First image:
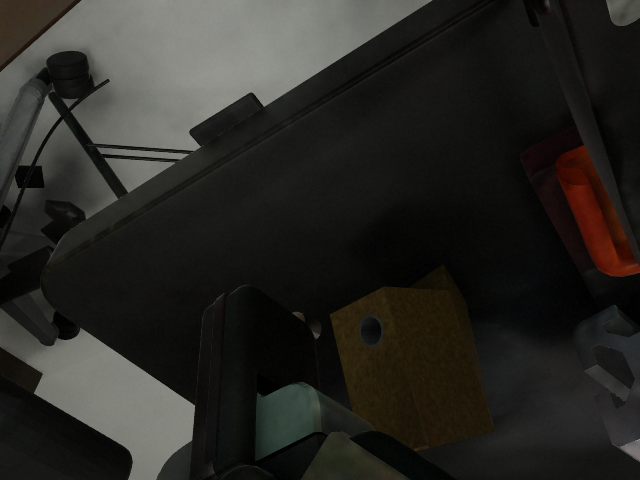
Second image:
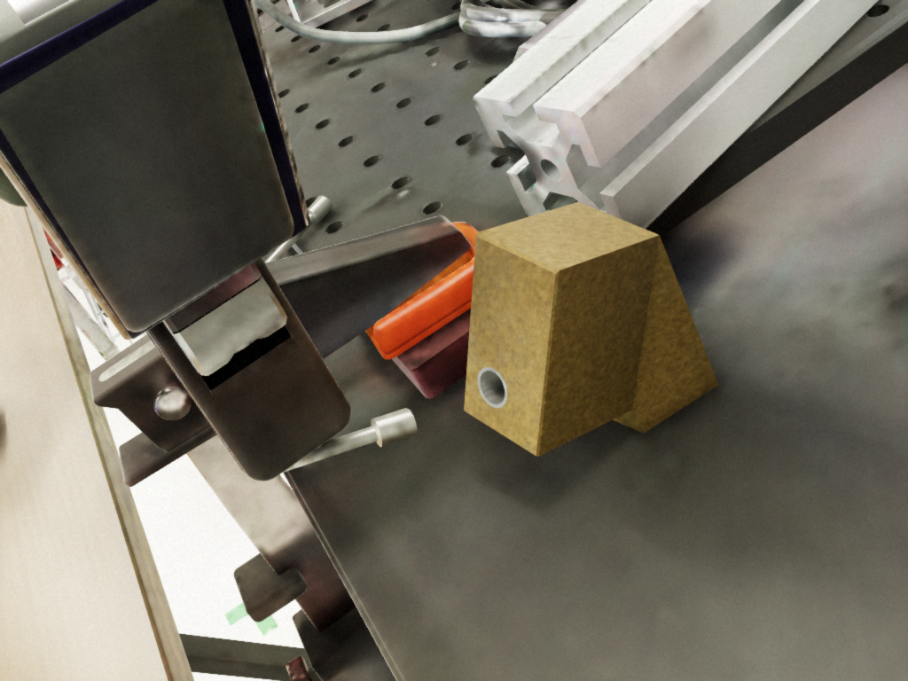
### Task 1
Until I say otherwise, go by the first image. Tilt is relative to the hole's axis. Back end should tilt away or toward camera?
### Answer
away
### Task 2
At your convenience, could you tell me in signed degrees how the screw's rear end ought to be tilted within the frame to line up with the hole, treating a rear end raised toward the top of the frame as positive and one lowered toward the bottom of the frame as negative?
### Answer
-13°
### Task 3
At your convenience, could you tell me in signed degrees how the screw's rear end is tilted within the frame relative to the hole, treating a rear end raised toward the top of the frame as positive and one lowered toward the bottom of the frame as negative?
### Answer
+13°
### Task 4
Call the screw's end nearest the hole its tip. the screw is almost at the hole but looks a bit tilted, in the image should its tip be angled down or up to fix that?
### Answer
its tip should be angled up.
